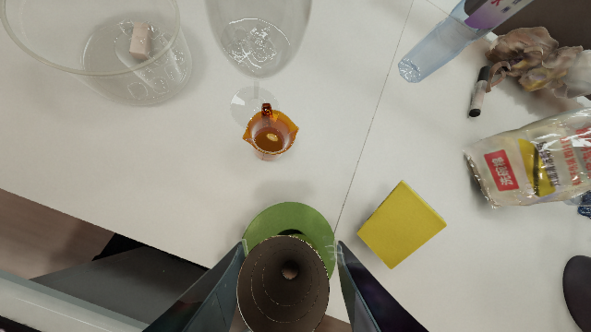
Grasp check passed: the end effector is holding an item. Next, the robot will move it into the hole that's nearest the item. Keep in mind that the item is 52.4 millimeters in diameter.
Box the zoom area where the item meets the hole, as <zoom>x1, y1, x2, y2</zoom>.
<zoom>160, 62, 430, 332</zoom>
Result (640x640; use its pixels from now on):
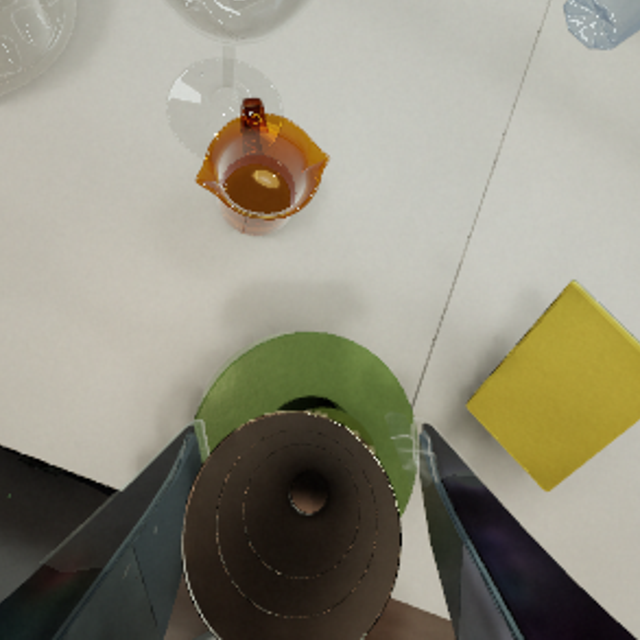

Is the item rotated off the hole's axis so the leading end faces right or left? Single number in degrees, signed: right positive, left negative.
16.1

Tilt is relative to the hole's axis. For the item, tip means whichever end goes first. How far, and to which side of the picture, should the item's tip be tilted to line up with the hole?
16.1° to the left

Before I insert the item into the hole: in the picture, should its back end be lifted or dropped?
Dropped

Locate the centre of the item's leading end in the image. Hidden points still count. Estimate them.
(322, 467)

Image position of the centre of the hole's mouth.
(309, 451)

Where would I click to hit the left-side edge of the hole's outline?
(255, 455)

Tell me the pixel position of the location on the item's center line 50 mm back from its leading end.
(315, 481)

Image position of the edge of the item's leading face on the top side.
(323, 407)

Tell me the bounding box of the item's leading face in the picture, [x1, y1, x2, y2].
[266, 407, 379, 534]

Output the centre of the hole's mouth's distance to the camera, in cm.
24.2 cm

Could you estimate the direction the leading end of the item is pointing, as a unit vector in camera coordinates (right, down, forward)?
[0.06, 0.37, 0.93]

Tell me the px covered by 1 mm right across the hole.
2.0

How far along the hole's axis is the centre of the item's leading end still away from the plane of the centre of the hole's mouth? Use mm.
Hard to tell at this size: roughly 5 to 31 mm. A closer look would settle it.

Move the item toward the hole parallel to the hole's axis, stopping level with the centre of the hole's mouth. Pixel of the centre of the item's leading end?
(314, 456)

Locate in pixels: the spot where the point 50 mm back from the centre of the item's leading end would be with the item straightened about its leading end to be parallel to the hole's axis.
(355, 510)
